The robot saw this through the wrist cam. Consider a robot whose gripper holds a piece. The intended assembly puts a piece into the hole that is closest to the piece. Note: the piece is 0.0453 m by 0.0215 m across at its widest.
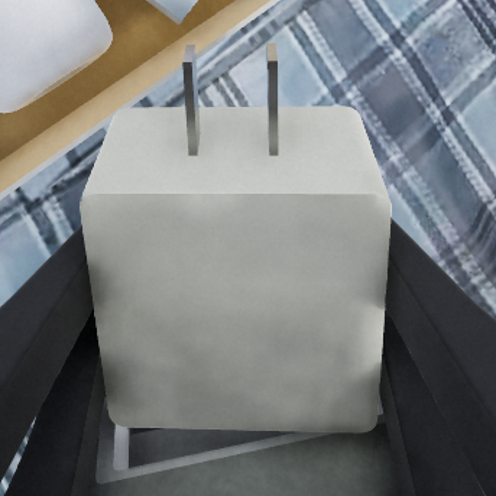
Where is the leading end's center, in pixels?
x=241, y=365
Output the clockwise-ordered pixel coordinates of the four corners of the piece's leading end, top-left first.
x=136, y=309, x=349, y=311, x=374, y=436, x=112, y=429
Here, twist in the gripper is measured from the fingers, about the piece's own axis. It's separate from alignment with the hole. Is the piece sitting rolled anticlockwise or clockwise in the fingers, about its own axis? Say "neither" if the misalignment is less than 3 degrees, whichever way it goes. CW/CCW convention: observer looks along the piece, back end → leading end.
neither
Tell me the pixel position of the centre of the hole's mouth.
x=243, y=373
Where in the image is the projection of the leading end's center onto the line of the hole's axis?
x=242, y=363
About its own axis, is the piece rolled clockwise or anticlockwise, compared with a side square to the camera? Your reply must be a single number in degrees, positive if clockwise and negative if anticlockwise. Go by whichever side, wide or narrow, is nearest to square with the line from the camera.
+2
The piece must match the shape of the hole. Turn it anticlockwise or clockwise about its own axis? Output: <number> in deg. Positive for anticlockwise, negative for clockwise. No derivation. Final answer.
+11
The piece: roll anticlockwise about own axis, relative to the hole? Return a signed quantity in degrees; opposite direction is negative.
-11
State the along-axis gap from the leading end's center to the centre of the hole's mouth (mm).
2
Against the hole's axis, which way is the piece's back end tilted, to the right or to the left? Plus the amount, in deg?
1 degree right
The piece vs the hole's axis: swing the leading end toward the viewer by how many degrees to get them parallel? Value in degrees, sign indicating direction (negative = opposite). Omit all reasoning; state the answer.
+8
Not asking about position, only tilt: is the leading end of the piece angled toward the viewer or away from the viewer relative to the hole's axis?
Away
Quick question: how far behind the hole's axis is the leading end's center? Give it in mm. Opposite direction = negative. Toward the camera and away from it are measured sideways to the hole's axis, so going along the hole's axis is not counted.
0
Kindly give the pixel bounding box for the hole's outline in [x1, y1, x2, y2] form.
[112, 301, 390, 471]
